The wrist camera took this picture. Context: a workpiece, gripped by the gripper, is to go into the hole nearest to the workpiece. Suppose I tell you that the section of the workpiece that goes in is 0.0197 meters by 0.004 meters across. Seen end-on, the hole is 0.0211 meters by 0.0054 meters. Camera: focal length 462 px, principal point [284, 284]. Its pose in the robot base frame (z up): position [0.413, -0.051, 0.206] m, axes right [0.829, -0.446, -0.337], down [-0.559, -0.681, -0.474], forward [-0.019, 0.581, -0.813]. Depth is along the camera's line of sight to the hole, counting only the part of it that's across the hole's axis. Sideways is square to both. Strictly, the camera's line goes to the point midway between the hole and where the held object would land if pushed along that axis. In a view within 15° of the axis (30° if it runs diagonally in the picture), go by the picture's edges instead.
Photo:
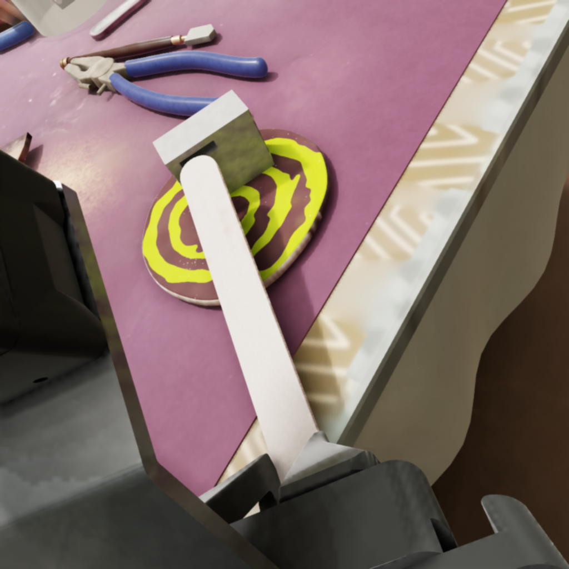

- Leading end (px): [194, 160]
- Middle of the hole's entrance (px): [198, 155]
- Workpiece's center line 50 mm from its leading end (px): [223, 242]
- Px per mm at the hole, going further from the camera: 1.7
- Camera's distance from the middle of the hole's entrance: 24.3 cm
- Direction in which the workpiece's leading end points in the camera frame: [-0.34, -0.84, 0.42]
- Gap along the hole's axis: 0.42 cm
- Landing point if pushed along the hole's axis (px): [192, 155]

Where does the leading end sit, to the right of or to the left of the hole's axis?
Left

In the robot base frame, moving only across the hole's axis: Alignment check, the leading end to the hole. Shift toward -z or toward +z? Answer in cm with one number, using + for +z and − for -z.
-0.22

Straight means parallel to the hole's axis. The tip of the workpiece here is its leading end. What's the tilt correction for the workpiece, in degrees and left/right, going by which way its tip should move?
10° left

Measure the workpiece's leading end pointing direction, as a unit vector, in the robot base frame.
[0.19, 0.97, 0.18]

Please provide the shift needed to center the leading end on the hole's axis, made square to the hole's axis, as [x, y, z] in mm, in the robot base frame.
[2.7, 0.0, -2.2]

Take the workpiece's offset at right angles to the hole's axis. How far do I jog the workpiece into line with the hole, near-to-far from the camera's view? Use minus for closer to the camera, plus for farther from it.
+2.1 mm

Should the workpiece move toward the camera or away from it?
away

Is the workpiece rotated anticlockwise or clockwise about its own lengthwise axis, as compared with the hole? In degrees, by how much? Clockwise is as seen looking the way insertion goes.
Anticlockwise, 2 deg

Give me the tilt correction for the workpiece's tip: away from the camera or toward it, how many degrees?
Away from the camera, 11°
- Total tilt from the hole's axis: 15 deg
